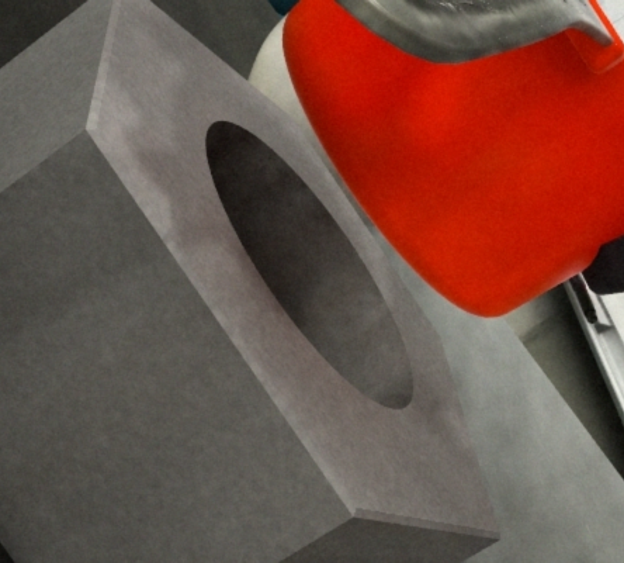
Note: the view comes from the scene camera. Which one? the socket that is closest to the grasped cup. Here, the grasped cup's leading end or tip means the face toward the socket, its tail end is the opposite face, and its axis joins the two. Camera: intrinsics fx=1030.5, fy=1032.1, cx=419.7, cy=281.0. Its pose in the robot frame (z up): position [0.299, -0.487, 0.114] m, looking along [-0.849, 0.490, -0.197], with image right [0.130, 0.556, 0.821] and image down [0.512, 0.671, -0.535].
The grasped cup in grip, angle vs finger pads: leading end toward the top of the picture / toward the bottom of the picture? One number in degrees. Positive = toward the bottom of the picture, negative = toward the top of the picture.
7
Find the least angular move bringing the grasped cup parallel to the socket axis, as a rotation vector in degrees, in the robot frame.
[-2, -4, 0]
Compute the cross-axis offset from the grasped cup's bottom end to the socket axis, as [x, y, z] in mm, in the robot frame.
[-13.0, 11.7, 0.0]
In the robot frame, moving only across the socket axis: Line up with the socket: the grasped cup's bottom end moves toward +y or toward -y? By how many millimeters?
+y, 11.7 mm
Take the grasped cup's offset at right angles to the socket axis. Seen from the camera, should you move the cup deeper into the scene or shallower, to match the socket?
Deeper
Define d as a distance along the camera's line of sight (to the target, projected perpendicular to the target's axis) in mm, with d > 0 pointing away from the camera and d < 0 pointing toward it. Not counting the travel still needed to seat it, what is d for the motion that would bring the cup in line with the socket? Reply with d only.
16.8
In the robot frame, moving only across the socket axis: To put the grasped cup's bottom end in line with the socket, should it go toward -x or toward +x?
-x
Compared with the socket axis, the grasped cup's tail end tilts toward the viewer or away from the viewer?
toward
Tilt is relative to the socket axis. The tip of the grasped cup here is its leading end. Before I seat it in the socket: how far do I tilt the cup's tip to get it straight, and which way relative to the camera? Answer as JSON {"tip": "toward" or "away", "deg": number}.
{"tip": "toward", "deg": 4}
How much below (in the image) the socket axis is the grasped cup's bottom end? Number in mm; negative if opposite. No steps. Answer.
-5.1
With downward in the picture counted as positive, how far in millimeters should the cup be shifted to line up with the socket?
+5.1 mm
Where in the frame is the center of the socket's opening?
[316, 262]
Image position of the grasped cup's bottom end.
[390, 170]
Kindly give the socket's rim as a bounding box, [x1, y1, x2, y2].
[205, 120, 413, 409]
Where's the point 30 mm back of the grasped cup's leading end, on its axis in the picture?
[572, 44]
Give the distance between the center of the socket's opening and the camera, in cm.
16.6 cm
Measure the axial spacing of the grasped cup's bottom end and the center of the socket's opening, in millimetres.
21.0 mm
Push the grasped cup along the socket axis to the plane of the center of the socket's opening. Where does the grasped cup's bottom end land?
[271, 252]
